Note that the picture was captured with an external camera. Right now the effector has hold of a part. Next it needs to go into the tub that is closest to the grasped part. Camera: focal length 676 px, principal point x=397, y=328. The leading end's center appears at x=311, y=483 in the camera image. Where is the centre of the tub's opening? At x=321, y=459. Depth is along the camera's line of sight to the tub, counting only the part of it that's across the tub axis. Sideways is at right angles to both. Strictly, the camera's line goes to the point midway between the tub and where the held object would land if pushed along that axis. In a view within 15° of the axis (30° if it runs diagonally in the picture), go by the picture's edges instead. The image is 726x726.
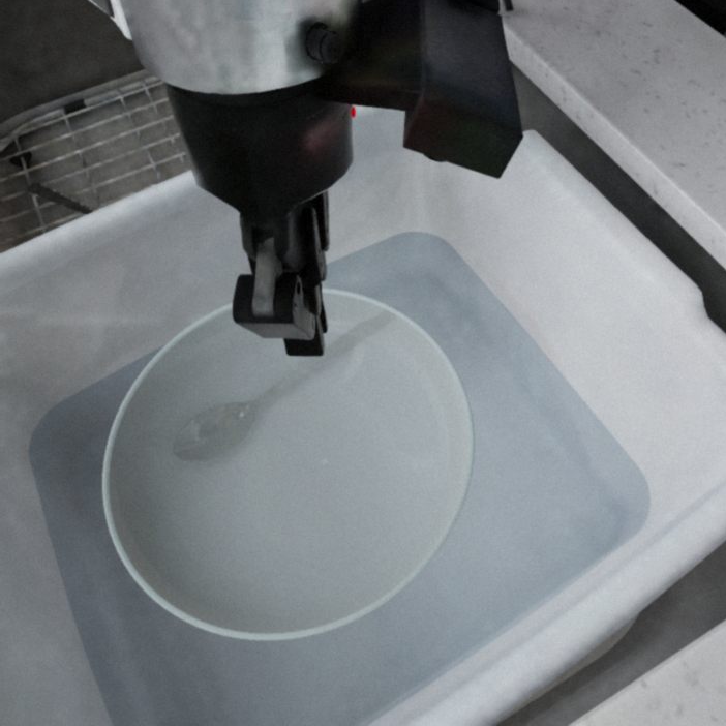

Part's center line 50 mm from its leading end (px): x=293, y=450
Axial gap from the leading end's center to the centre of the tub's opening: 3.3 mm
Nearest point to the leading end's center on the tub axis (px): x=321, y=457
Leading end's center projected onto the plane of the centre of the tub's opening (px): x=312, y=485
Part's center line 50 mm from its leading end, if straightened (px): x=296, y=450
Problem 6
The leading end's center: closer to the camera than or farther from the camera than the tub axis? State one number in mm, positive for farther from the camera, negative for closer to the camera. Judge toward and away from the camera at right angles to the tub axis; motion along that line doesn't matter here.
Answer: -12.3
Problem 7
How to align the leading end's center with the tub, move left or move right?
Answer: Right
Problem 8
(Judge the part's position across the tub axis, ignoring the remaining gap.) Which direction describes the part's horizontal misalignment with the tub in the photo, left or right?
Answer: Left
